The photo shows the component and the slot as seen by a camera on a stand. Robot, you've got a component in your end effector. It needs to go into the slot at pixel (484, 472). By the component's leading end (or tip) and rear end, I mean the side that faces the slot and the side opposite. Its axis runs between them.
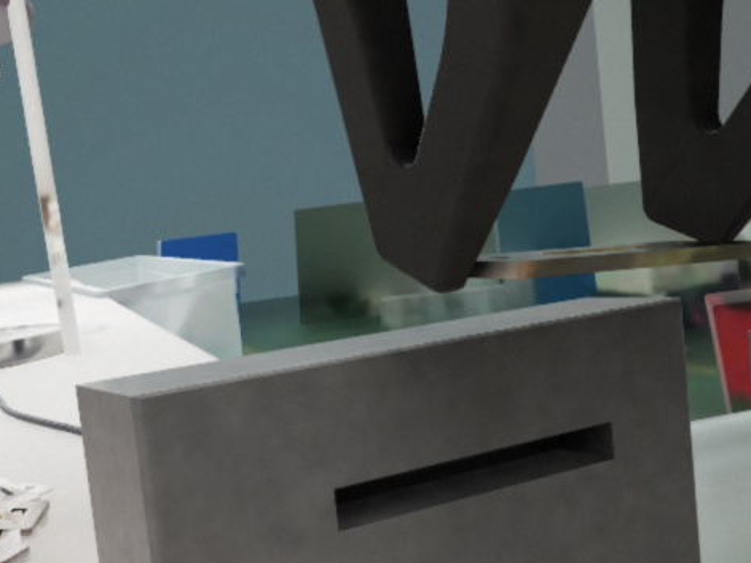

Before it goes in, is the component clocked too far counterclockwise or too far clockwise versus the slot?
clockwise
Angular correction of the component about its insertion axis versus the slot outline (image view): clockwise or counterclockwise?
counterclockwise
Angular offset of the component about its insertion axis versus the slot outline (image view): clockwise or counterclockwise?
clockwise
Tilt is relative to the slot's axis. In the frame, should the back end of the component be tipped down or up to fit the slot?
up
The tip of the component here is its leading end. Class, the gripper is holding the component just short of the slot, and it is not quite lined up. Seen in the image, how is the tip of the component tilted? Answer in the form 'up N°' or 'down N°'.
up 2.0°
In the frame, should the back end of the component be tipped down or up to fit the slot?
up
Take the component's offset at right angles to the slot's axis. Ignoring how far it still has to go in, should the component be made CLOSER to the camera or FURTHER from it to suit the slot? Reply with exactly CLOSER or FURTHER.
CLOSER
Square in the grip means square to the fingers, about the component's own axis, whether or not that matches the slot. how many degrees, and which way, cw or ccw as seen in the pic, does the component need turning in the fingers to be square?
3.9° ccw
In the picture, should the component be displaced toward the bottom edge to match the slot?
Yes
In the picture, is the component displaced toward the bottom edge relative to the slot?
No
